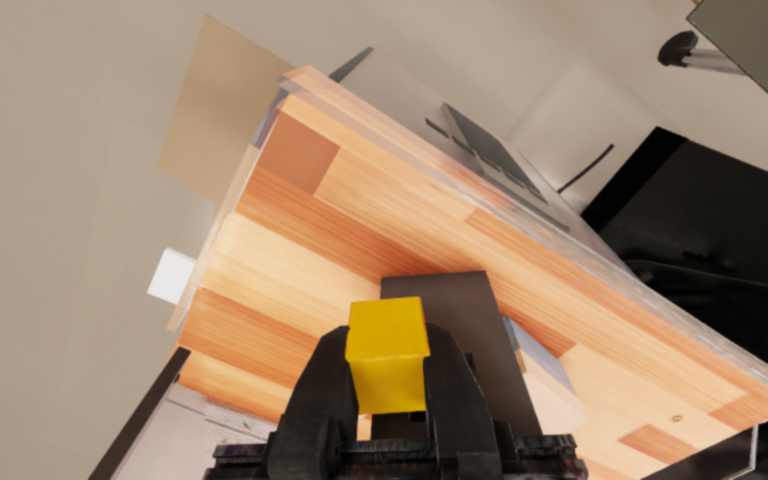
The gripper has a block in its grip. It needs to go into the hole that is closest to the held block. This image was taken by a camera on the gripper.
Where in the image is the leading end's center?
(393, 378)
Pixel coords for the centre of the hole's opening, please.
(443, 384)
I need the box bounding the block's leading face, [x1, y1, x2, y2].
[356, 347, 433, 416]
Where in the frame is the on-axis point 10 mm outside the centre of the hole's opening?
(442, 367)
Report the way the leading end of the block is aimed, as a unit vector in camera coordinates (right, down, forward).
[0.10, 0.86, 0.50]
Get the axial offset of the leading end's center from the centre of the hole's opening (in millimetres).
4.2 mm
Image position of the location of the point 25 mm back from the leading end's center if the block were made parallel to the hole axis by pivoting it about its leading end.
(386, 334)
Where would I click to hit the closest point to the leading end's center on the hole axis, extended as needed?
(442, 377)
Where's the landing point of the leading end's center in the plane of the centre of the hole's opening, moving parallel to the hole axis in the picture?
(394, 385)
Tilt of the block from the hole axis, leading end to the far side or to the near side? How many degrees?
Near side, 1°
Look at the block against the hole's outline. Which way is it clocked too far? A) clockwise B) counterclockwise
B
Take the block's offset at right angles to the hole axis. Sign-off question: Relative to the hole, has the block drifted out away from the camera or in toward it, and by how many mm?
Out away from the camera, 1.1 mm
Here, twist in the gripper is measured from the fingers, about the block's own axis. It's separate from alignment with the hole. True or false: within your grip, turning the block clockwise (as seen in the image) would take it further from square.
False
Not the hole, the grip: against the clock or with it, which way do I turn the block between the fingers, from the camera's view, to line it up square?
with
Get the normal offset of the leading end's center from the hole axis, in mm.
19.5 mm
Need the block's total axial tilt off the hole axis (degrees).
1°
